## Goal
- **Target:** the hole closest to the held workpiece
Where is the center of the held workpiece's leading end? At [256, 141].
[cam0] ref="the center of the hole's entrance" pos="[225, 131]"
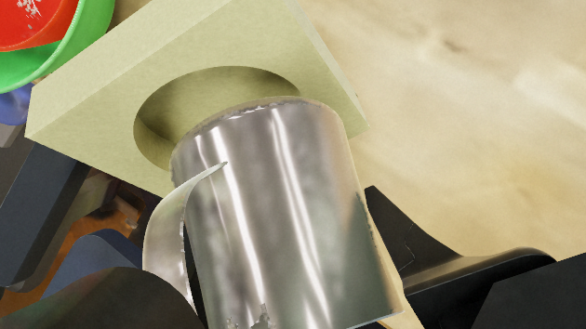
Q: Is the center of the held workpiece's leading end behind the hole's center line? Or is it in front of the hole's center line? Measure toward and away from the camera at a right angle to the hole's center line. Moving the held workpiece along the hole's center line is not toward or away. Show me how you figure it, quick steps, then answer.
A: Leading end at [256, 141], hole at [225, 131]
Gap along the axis ≈ 13.7 mm
Pushed straight in, it lands at [250, 118]
Its miss has a component of 8.1 px toward the viewer
Scale that way ≈ 1.37 px/mm
Offset = 8.1 / 1.37 = 5.9 mm
Final answer: In front
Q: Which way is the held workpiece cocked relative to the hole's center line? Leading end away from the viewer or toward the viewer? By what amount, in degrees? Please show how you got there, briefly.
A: Leading end at [256, 141]
50 mm back along its center line: [287, 249]
If it were straight, that would be at [280, 245]
The difference has a component of 7.3 px away from the viewer
At about 0.97 px/mm, that's 7.3 / 0.97 = 7.5 mm
Its rear end leans asin(7.5 / 50) = 9° that way, so its leading end points toward the viewer
Final answer: 9 degrees toward
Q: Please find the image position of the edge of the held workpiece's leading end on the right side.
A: [330, 122]
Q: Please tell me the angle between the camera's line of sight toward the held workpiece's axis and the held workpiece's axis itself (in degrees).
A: 62
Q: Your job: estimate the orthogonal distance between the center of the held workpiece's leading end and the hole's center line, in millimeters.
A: 14.0
